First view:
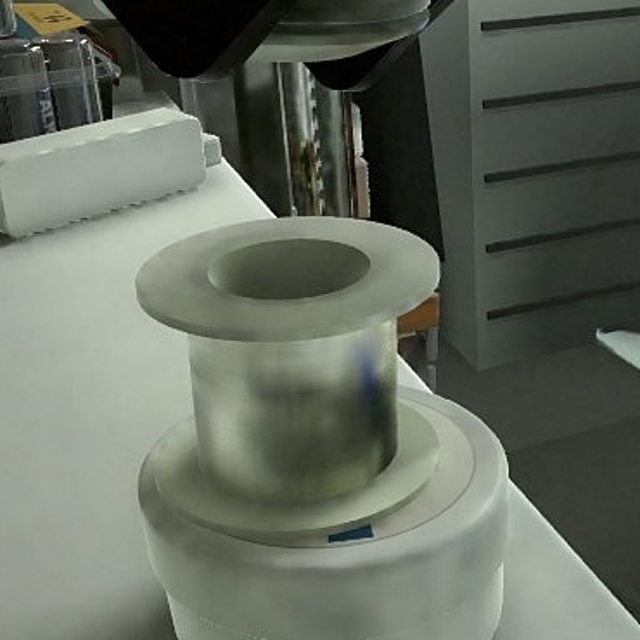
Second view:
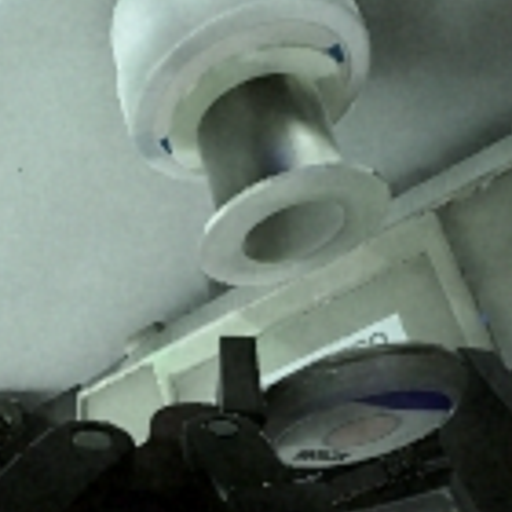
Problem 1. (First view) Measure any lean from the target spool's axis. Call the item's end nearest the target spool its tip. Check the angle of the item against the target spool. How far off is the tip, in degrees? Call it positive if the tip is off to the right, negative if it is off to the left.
-5°
